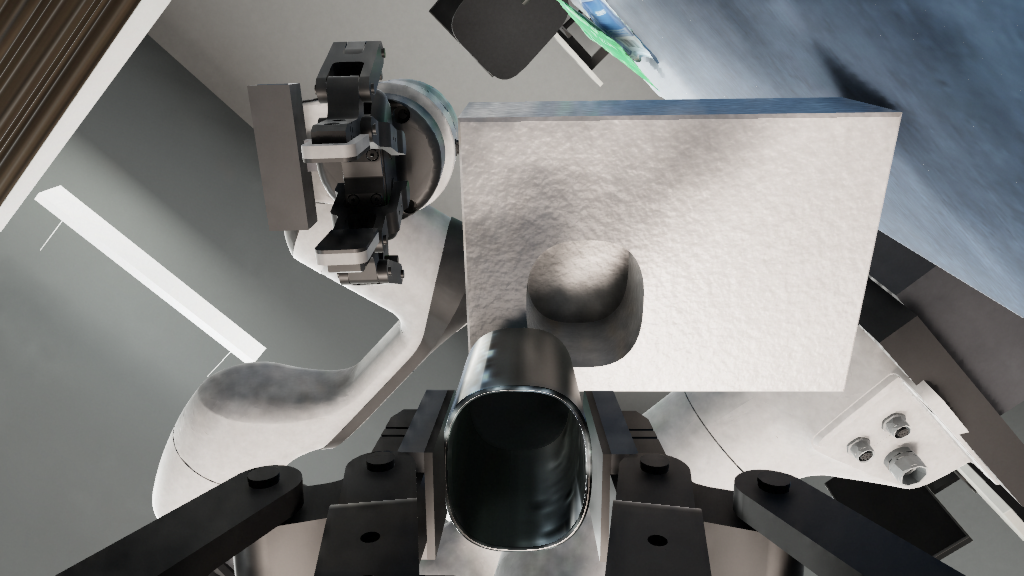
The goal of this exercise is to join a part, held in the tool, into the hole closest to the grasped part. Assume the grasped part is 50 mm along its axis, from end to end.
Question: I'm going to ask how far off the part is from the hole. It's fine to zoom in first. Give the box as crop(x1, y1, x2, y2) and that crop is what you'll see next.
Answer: crop(260, 86, 750, 576)
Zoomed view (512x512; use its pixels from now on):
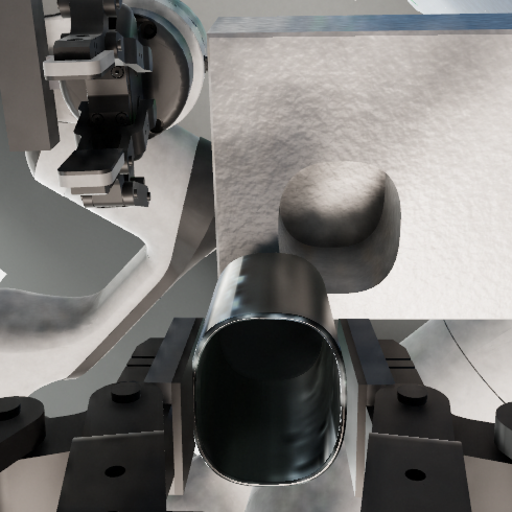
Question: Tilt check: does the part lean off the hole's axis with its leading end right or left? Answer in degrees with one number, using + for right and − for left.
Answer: -1
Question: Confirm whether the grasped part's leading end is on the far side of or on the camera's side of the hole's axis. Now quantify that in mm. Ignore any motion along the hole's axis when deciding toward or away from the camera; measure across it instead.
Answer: Far side, 22.1 mm
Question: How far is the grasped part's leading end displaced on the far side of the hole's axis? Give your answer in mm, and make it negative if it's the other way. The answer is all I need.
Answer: 22.1
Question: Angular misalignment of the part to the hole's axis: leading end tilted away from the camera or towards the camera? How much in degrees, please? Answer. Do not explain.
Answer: Away, 11 deg
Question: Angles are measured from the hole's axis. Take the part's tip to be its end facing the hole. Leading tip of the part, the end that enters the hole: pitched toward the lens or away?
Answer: Away
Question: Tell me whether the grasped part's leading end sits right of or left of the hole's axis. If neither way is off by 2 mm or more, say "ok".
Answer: Left
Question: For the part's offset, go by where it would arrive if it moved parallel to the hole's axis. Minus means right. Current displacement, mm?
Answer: 19.9 mm
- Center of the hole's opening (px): (339, 230)
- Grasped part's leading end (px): (270, 317)
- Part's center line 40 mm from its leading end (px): (268, 381)
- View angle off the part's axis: 20 deg
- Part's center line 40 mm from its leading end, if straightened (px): (268, 414)
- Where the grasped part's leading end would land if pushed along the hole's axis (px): (271, 306)
